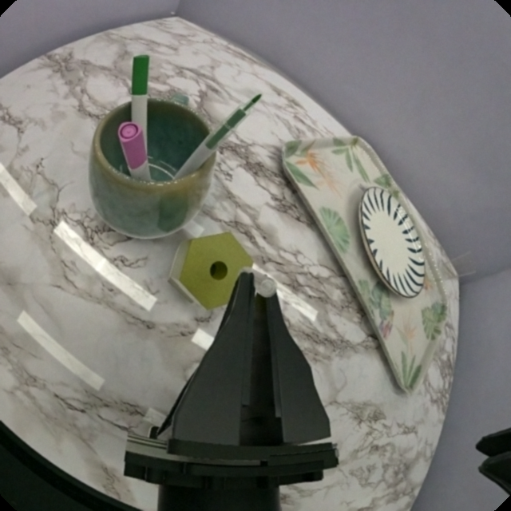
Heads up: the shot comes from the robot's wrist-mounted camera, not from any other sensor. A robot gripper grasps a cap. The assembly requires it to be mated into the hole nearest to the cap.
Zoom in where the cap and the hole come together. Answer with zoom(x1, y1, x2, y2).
zoom(190, 200, 320, 330)
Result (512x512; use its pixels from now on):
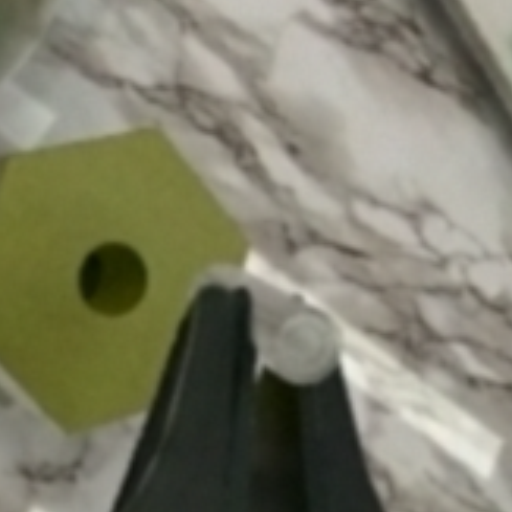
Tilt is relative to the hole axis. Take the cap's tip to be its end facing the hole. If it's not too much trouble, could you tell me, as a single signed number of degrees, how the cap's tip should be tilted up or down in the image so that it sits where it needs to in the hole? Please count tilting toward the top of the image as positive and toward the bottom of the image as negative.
-6°
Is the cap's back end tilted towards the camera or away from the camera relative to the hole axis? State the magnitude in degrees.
13° towards
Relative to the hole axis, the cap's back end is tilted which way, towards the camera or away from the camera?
Towards
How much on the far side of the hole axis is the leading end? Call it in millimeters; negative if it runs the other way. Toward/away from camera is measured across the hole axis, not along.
4.9
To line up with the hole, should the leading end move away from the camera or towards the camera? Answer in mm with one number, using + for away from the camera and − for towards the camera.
-4.9
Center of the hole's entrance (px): [113, 279]
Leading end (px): [221, 297]
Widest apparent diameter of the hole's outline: 75 px
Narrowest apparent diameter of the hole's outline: 70 px
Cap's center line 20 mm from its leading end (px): [257, 317]
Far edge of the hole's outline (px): [147, 284]
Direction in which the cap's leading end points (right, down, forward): [-0.27, -0.06, 0.96]
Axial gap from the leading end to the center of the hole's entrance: 33.4 mm
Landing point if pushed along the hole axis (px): [137, 284]
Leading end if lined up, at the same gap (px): [193, 291]
